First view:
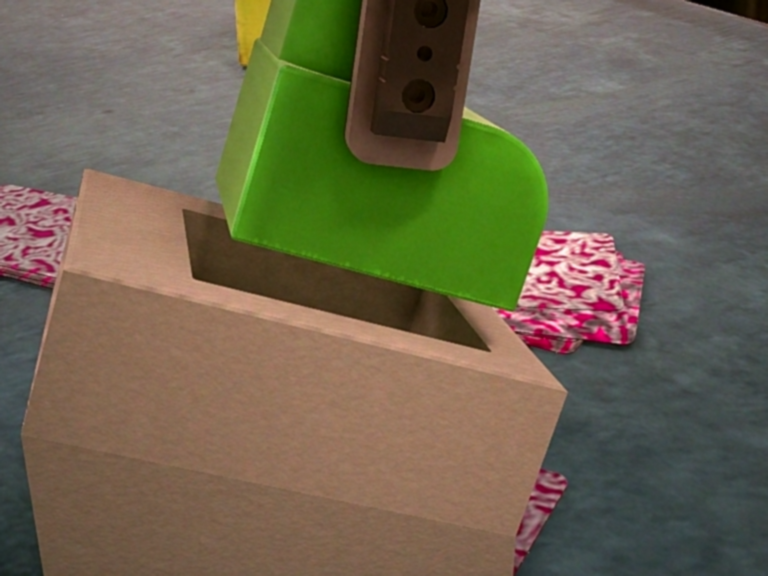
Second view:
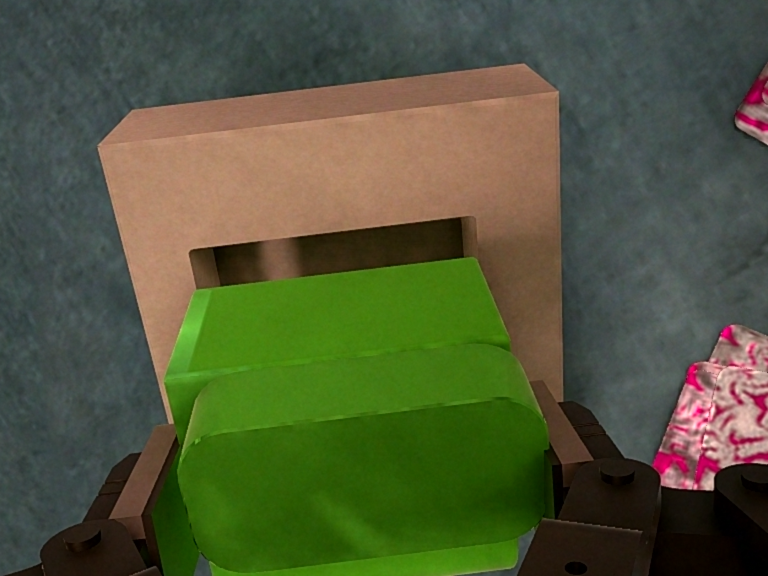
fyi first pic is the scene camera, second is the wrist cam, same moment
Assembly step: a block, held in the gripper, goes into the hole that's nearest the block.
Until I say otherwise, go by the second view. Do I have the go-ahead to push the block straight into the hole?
Not yet. Move the block 4.0 mm toward the camera. Then slide it straight in.
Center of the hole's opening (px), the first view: [325, 275]
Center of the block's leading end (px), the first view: [354, 242]
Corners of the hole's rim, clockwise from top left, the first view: [181, 208], [428, 272], [493, 353], [192, 279]
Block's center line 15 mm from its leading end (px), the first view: [373, 180]
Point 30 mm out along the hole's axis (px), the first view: [363, 151]
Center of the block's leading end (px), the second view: [352, 396]
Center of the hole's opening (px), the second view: [350, 361]
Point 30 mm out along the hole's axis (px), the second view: [353, 434]
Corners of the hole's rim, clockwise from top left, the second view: [187, 249], [475, 214], [490, 457], [240, 488]
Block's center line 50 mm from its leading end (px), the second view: [360, 551]
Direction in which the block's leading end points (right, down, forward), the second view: [-0.06, -0.42, 0.90]
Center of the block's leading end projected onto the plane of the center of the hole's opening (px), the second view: [351, 375]
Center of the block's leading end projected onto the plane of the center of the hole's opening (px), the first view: [342, 279]
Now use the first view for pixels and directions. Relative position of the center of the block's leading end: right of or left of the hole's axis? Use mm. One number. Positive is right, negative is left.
3.9
